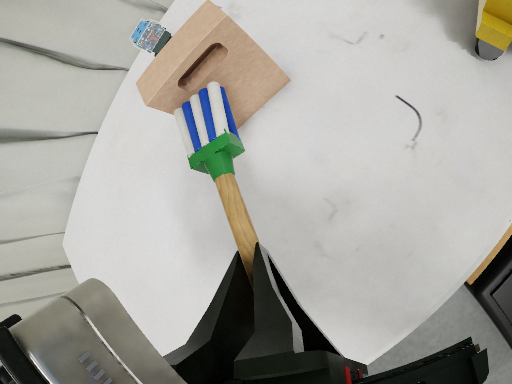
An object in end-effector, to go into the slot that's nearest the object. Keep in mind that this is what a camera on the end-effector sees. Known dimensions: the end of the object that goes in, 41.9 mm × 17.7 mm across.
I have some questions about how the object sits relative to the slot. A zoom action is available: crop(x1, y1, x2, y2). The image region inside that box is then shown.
crop(100, 10, 410, 320)
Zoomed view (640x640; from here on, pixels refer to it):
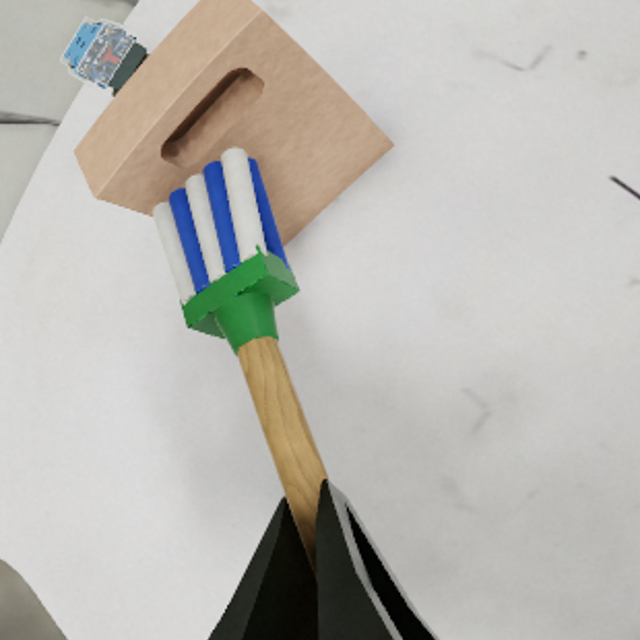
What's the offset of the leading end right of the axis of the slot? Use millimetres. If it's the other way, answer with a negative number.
-16.0
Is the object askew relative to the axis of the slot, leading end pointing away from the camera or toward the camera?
Away
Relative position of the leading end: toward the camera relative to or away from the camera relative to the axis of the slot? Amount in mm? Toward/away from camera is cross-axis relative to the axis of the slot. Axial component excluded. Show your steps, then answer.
Leading end at (202, 186), slot at (211, 119)
Gap along the axis ≈ 11.2 mm
Pushed straight in, it lands at (190, 167)
Its miss has a component of 28.0 px away from the camera
Scale that way ≈ 1.89 px/mm
Offset = 28.0 / 1.89 = 14.8 mm
Answer: Away, 14.8 mm
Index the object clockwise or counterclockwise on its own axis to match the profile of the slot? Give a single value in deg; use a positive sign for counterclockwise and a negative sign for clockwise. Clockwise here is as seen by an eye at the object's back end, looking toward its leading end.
+4
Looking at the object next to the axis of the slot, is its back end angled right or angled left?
Left
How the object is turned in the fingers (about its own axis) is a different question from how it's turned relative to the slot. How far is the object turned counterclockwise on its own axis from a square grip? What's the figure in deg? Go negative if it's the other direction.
-1
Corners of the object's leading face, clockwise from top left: (146, 211), (235, 141), (261, 162), (175, 226)
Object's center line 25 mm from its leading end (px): (220, 238)
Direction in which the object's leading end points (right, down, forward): [-0.35, -0.88, 0.31]
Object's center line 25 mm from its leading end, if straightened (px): (233, 233)
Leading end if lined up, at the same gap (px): (225, 137)
